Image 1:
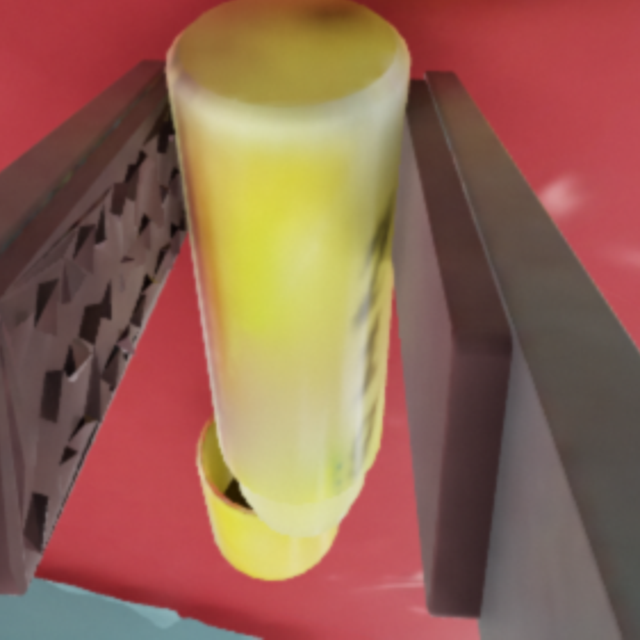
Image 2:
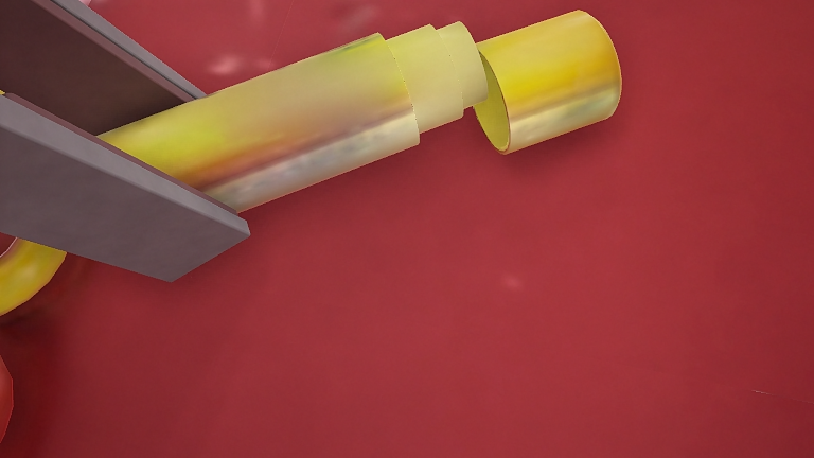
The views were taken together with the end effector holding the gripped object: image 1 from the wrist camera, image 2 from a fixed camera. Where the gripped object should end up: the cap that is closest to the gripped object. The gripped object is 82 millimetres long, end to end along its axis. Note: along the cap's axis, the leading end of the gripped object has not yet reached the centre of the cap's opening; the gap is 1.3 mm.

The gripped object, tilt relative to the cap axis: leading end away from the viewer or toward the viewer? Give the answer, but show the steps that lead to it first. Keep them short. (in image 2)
If it were straight, the gripped object would be seen about 74° from end-on
It's seen about 77° from end-on
Its back end leans 77 - 74 = 3° away from the viewer, so its leading end points toward the viewer
So: toward
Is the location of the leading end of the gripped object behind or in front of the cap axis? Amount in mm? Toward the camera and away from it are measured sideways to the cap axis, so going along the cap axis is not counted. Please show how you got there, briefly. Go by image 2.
Image 2: leading end at [471, 61], cap at [487, 100]
Image 1: leading end at [302, 484], cap at [269, 448]
Let g be the gap along the axis, d the offset away from image 2's camera, and s the offset downward in image 2
s ≈ -8.7 mm
In image 2 it looks 0.6 mm out along the axis: 0.96 g + 0.29 d + 0.01 s = 0.6
In image 1 it looks 4.6 mm across the axis (right is positive): 0.71 d - 0.7 s = 4.6
Solving: g = 1.3 mm, d = -2.1 mm
So: in front, 2.1 mm
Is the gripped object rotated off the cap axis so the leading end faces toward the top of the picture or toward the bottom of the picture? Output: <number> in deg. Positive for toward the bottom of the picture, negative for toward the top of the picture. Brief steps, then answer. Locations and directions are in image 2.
Leading end at [471, 61]
50 mm back along its center line: [244, 146]
If it were straight, that would be at [240, 138]
The difference has a component of 8.7 px toward the bottom of the picture
At about 5.06 px/mm, that's 8.7 / 5.06 = 1.7 mm
Its back end leans asin(1.7 / 50) = 2° that way, so its leading end points toward the top of the picture
So: -2
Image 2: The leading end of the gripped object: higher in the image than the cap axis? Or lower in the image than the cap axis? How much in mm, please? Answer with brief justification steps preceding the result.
Leading end at [471, 61], cap at [487, 100]
Gap along the axis ≈ 1.3 mm
Pushed straight in, it lands at [477, 59]
Its miss has a component of 41.7 px toward the top of the picture
Scale that way ≈ 4.81 px/mm
Offset = 41.7 / 4.81 = 8.7 mm
So: higher, 8.7 mm
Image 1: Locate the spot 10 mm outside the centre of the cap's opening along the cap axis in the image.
[265, 417]
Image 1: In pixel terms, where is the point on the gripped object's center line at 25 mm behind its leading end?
[299, 391]
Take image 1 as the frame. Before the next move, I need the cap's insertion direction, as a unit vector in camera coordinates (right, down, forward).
[0.00, 0.74, 0.67]
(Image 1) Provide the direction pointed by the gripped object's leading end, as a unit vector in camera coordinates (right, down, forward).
[0.00, 0.78, 0.62]
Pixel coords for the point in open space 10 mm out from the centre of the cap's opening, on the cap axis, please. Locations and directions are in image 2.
[443, 115]
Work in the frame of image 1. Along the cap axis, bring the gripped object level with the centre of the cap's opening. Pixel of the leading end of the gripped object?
[302, 488]
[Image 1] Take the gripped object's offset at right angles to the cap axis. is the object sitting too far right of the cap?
yes
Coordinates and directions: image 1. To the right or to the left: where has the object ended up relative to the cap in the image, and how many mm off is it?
To the right, 4.9 mm
